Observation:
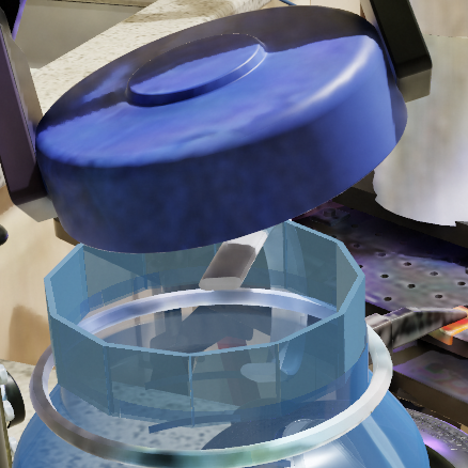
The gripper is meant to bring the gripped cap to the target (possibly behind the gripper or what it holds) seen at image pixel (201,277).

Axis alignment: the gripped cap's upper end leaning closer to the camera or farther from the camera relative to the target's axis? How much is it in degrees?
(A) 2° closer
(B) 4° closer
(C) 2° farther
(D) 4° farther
B
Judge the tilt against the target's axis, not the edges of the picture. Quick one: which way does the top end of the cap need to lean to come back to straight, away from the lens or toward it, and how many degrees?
Away from the lens, 4°
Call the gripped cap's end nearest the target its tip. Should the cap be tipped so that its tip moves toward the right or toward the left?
Its tip should move toward the left.
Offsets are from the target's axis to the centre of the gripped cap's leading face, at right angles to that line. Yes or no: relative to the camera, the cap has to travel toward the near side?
Yes
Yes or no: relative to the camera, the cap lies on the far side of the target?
Yes
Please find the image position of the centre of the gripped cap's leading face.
[232, 162]
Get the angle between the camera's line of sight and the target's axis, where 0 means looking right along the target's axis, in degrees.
64
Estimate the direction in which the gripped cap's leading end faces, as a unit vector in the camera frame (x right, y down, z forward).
[0.31, 0.82, 0.48]
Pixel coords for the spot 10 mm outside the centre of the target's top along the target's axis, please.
[199, 233]
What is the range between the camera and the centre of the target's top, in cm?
28.2 cm
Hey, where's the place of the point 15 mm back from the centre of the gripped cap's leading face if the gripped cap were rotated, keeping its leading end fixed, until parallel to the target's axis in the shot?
[229, 92]
